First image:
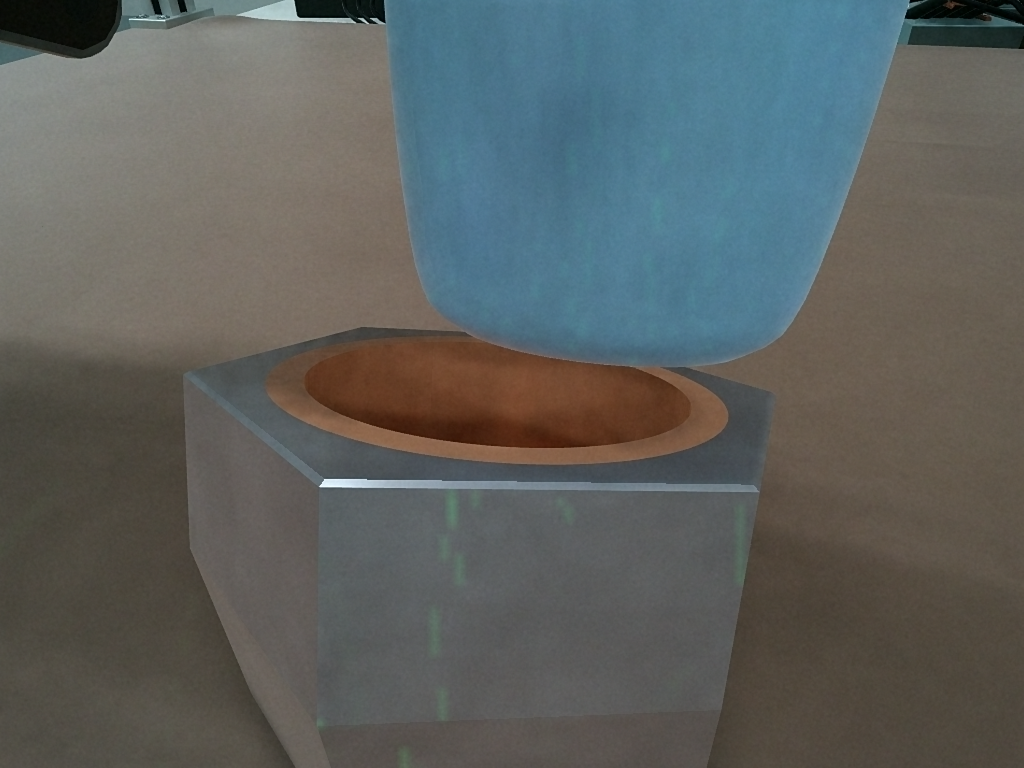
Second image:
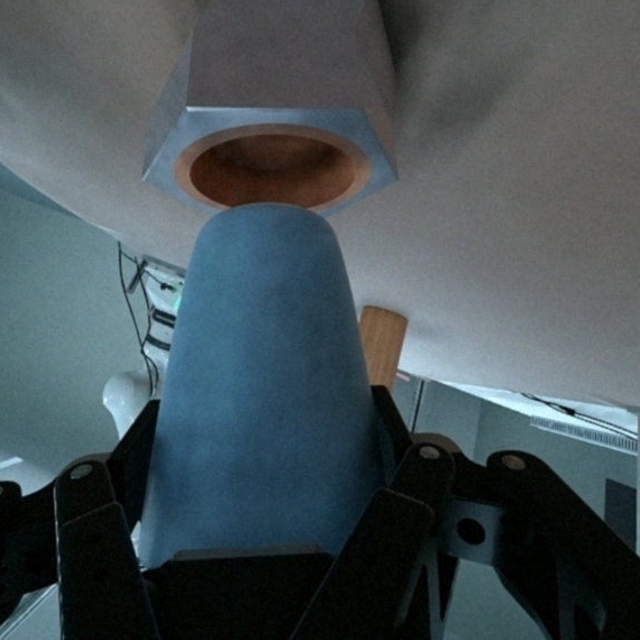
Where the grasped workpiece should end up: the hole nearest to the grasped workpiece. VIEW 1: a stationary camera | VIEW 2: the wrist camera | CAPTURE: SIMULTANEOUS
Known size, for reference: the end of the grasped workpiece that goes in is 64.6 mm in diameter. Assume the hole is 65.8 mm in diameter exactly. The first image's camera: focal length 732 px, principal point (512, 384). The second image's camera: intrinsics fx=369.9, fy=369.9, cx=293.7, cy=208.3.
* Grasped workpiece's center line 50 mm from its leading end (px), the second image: (268, 345)
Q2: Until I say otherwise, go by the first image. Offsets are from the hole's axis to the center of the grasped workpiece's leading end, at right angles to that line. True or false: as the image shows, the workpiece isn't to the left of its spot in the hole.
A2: True
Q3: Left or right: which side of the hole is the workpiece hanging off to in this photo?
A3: right
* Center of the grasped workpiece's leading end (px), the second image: (267, 223)
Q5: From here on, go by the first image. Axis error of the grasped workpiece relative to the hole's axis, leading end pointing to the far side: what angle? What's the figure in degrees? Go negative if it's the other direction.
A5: 0
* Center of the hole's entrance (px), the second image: (273, 181)
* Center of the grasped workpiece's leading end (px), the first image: (599, 333)
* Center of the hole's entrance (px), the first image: (499, 382)
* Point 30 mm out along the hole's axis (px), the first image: (512, 206)
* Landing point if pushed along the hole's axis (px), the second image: (267, 198)
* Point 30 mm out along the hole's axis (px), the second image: (275, 252)
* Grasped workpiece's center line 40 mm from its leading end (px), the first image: (627, 63)
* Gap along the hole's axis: 11.5 mm
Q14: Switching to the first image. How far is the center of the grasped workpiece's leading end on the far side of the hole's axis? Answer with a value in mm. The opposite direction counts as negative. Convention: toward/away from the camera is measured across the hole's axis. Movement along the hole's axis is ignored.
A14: -7.8
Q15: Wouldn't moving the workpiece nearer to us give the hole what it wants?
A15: No
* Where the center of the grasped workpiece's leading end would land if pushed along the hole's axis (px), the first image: (591, 402)
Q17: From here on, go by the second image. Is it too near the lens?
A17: No
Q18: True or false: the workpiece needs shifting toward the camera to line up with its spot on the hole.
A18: True
